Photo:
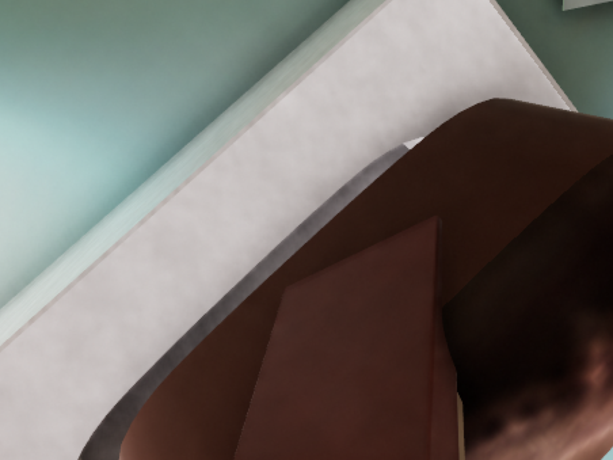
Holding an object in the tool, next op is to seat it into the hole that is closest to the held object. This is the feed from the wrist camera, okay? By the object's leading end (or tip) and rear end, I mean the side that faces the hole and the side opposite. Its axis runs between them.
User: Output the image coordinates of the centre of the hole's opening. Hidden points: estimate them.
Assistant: (302, 342)
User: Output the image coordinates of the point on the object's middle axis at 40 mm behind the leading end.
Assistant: (503, 437)
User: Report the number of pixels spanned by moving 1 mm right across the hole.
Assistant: 6.1
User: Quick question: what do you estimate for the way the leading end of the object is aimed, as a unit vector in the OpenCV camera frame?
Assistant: [-0.38, -0.15, 0.91]
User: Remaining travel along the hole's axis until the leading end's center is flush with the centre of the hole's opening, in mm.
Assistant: 11.3 mm
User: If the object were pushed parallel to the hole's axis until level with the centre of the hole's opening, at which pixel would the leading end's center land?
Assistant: (336, 293)
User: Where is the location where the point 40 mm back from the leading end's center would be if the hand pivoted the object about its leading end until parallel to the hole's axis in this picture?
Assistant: (485, 394)
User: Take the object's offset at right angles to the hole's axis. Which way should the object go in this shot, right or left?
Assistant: It should go left.
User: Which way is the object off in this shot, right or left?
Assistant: It's off to the right.
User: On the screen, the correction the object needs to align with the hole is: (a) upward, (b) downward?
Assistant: (b) downward
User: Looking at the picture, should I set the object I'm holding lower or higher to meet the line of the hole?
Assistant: lower
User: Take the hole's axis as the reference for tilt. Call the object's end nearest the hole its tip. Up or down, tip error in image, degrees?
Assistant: Up 7.3°
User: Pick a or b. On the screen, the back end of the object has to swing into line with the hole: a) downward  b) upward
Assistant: b
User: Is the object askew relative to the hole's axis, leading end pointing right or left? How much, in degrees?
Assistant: left, 3.3 degrees
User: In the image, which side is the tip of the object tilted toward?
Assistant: Left
